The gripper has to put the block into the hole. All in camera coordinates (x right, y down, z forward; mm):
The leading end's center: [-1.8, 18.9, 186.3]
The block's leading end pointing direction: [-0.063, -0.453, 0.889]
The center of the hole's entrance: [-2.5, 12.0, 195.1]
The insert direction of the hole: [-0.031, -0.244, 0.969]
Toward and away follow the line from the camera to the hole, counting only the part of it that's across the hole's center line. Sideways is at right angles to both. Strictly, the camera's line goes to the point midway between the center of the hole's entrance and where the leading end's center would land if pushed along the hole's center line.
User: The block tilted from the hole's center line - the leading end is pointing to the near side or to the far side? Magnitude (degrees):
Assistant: Near side, 13 degrees
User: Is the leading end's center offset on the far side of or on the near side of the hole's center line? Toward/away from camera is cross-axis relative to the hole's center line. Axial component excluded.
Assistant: Far side
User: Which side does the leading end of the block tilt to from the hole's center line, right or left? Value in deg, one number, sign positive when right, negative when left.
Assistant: -1
